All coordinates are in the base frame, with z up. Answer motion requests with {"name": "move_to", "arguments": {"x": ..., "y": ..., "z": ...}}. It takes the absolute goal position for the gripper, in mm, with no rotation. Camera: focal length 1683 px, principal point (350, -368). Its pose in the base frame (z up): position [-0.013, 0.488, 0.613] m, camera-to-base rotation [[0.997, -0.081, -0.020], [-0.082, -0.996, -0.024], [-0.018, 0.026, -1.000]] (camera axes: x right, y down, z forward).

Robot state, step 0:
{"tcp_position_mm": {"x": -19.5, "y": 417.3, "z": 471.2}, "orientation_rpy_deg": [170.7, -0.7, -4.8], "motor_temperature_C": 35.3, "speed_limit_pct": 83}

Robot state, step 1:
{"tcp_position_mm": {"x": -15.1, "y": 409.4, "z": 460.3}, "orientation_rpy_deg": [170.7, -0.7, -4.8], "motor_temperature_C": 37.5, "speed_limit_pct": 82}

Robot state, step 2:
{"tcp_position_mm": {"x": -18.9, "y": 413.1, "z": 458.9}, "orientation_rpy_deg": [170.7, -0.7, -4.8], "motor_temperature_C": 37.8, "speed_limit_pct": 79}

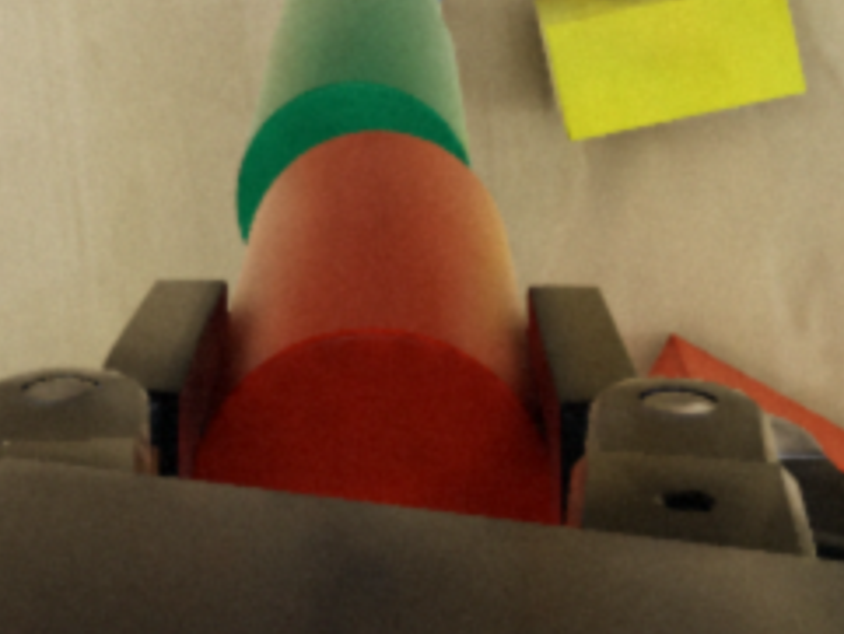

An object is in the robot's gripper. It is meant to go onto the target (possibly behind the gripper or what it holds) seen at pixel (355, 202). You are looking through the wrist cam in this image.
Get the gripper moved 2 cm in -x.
{"name": "move_to", "arguments": {"x": -38.9, "y": 413.1, "z": 458.9}}

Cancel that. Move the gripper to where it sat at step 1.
{"name": "move_to", "arguments": {"x": -15.1, "y": 409.4, "z": 460.3}}

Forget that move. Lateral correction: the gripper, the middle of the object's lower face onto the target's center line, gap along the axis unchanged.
{"name": "move_to", "arguments": {"x": -21.6, "y": 413.9, "z": 458.9}}
